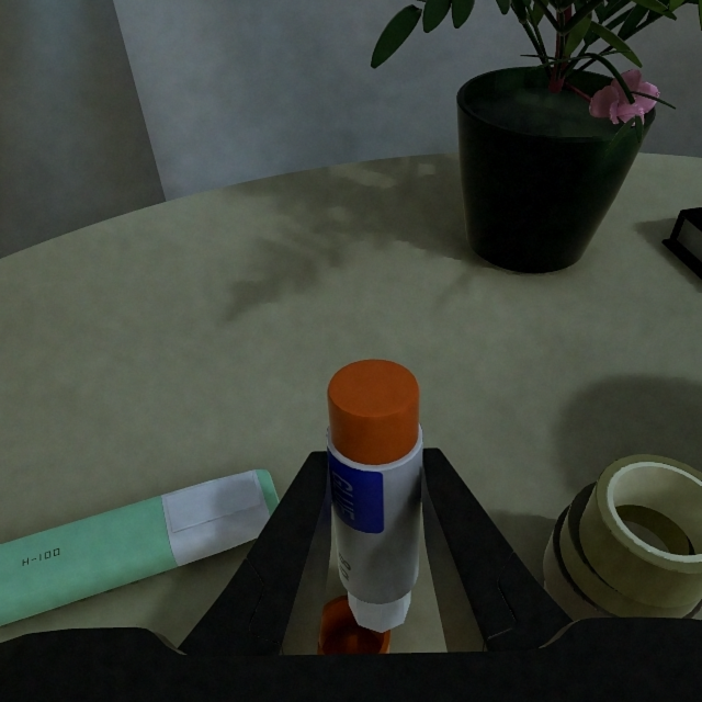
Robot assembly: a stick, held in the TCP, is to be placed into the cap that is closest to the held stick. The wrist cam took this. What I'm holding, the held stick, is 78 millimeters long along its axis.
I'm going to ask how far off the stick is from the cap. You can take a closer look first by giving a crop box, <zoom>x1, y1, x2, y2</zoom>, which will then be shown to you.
<zoom>250, 452, 500, 702</zoom>
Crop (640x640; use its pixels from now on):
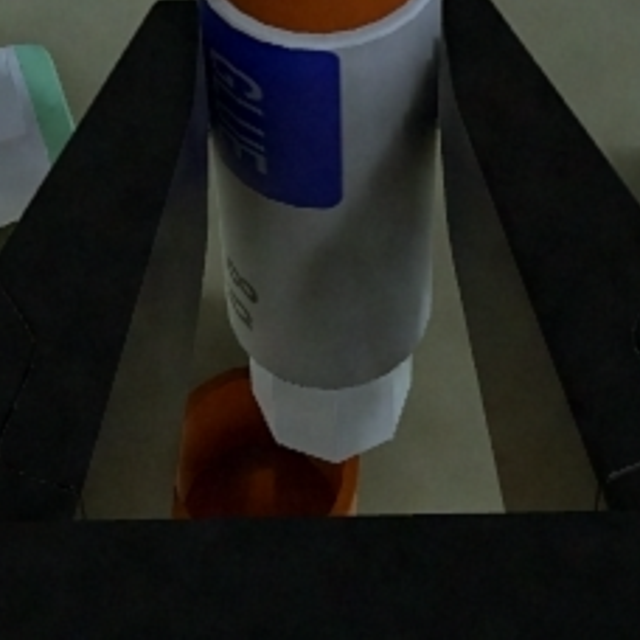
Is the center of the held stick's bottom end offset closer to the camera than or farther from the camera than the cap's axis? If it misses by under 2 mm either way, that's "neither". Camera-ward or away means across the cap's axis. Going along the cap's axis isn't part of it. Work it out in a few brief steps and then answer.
Bottom at (331, 386), cap at (258, 461)
Gap along the axis ≈ 5.8 mm
Pushed straight in, it lands at (330, 410)
Its miss has a component of 51.4 px farther from the camera
Scale that way ≈ 9.26 px/mm
Offset = 51.4 / 9.26 = 5.6 mm
So: farther
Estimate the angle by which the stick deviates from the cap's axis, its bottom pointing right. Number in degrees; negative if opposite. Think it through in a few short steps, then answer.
Bottom at (331, 386)
50 mm back along its center line: (321, 73)
If it were straight, that would be at (342, 119)
The difference has a component of 19.5 px left
At about 11.56 px/mm, that's 19.5 / 11.56 = 1.7 mm
Its top leans asin(1.7 / 50) = 2° that way, so its bottom points right
So: 2
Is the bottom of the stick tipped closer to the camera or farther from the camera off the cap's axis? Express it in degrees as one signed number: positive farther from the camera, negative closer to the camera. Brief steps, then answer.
If it were straight, the stick would be seen about 25° from end-on
It's seen about 31° from end-on
Its top leans 31 - 25 = 6° farther from the camera, so its bottom points closer to the camera
So: -6
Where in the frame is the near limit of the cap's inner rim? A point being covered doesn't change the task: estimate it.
(256, 552)
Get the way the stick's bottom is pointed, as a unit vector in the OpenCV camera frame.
[0.04, 0.80, 0.60]
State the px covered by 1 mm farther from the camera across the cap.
9.5
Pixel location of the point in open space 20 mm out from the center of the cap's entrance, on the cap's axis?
(256, 374)
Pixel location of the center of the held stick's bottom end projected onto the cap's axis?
(258, 437)
